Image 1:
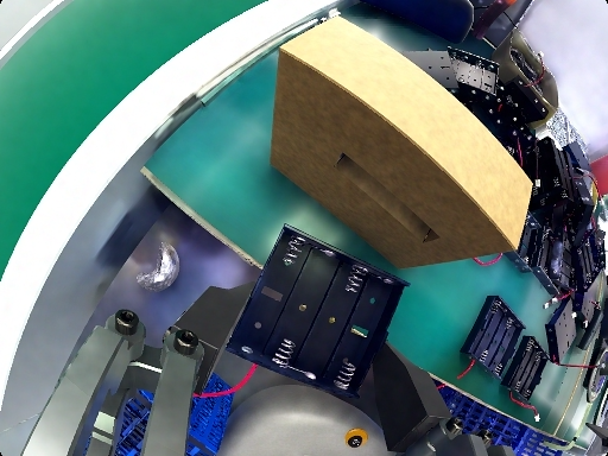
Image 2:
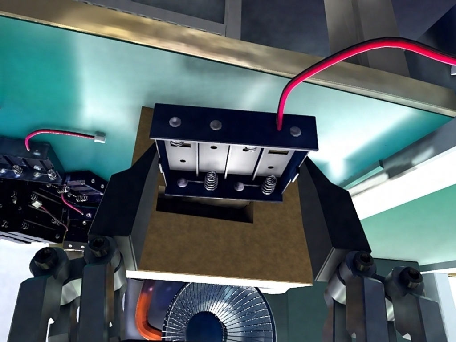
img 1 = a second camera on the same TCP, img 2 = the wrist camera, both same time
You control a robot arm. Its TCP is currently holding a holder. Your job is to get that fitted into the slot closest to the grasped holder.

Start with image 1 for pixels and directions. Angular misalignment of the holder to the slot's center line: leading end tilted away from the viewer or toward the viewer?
toward
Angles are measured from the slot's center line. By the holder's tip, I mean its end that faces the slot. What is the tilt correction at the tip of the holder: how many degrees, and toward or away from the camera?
4° away from the camera
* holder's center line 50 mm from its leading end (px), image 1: (301,357)
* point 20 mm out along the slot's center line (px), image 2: (216,195)
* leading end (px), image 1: (347,255)
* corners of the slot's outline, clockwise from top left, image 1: (342,152), (440,237), (422,243), (333,166)
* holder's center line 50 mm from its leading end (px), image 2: (233,137)
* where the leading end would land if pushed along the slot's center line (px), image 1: (386,200)
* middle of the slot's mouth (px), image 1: (387,200)
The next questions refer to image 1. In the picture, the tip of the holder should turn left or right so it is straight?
right
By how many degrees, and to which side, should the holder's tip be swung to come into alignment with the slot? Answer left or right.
13 degrees, right
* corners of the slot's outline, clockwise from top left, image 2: (159,185), (253,200), (253,223), (155,210)
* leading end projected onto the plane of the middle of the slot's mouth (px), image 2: (208,204)
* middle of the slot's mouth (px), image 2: (207,205)
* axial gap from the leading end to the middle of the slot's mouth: 34.7 mm
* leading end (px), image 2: (224,186)
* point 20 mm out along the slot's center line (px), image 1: (366,231)
